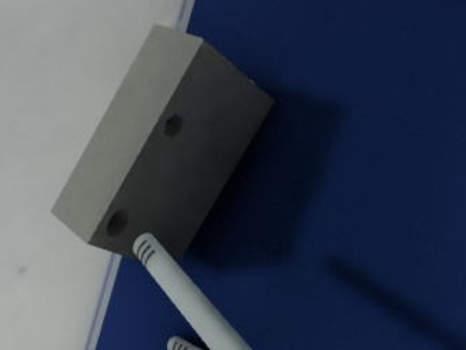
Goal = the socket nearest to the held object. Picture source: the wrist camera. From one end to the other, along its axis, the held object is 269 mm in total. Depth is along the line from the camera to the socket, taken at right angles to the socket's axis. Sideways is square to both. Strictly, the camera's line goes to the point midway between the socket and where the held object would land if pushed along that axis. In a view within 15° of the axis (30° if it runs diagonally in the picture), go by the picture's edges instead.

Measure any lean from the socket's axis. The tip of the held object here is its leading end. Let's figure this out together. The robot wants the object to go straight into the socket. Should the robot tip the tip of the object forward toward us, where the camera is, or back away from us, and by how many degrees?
Forward toward us, 7 degrees.

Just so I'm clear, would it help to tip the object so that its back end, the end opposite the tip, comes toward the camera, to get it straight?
No

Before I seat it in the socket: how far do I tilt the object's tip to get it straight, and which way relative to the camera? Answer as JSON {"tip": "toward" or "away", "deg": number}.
{"tip": "toward", "deg": 7}

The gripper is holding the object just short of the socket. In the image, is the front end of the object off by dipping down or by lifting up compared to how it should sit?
up

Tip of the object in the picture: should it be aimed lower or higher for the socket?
lower

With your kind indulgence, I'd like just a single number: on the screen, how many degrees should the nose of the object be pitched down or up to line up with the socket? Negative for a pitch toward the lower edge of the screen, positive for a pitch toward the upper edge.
-7°

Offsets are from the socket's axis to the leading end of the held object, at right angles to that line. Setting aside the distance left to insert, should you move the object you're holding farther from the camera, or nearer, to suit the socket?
Farther

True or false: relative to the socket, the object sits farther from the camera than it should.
False

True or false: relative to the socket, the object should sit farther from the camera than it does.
True
